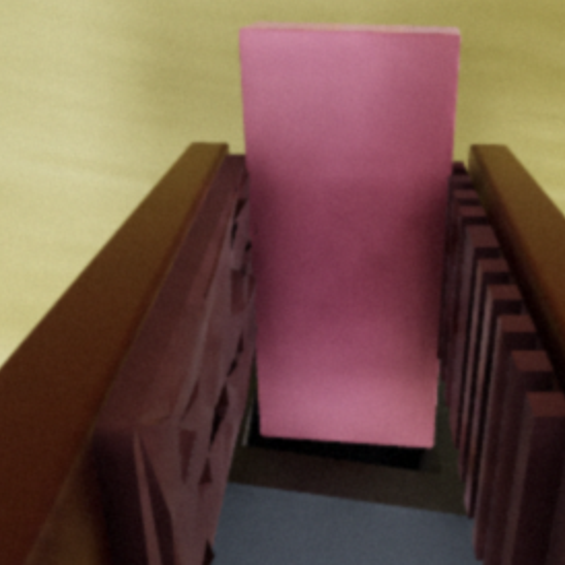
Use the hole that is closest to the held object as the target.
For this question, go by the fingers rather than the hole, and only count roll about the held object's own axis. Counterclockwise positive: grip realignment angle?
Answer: +6.7°
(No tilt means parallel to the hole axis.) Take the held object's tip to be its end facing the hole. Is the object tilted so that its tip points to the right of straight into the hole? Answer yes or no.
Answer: yes
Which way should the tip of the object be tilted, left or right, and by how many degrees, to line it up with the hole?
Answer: Left, 9.9 degrees
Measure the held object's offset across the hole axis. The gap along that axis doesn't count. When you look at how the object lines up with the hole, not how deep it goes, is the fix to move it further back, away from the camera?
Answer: Yes
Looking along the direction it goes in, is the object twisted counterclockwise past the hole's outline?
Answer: No.
